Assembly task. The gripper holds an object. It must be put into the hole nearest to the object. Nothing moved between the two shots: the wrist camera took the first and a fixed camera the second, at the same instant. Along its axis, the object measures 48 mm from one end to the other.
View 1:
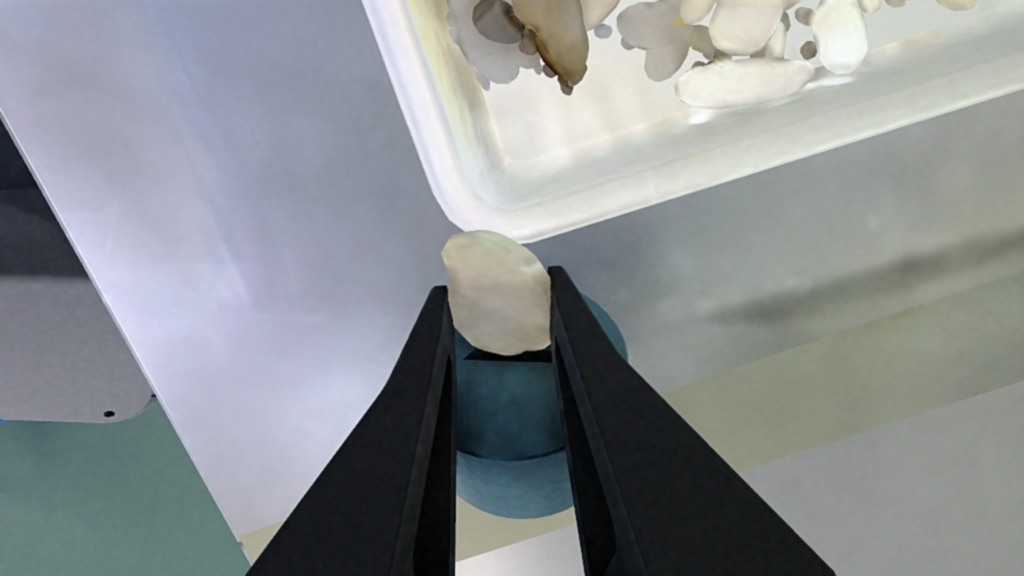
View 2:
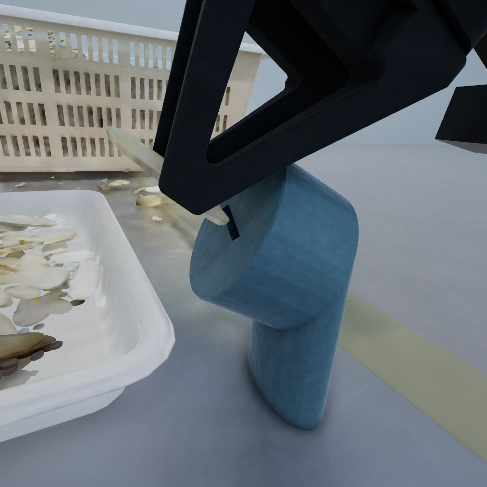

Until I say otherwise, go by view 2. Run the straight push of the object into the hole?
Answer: Not yet. Tilt the object's tail end 8 degrees down in the image and 5 degrees away from the camera, pivoting on its leading end. Then guide it straight in.
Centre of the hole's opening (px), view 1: (514, 355)
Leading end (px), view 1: (514, 352)
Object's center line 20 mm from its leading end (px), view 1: (501, 310)
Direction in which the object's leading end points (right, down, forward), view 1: [0.15, 0.58, 0.80]
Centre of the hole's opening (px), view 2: (230, 221)
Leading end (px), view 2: (227, 219)
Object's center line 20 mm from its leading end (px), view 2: (182, 186)
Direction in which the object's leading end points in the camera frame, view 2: [0.70, 0.51, 0.51]
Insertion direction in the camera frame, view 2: [0.81, 0.41, 0.43]
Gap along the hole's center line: 1.3 mm
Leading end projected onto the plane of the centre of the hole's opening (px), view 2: (230, 221)
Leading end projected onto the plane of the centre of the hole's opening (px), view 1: (514, 355)

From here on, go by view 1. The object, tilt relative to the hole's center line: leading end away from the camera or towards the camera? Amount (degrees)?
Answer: 9 degrees away

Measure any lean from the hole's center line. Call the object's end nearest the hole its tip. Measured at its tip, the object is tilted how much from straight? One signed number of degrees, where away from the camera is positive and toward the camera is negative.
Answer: +9°
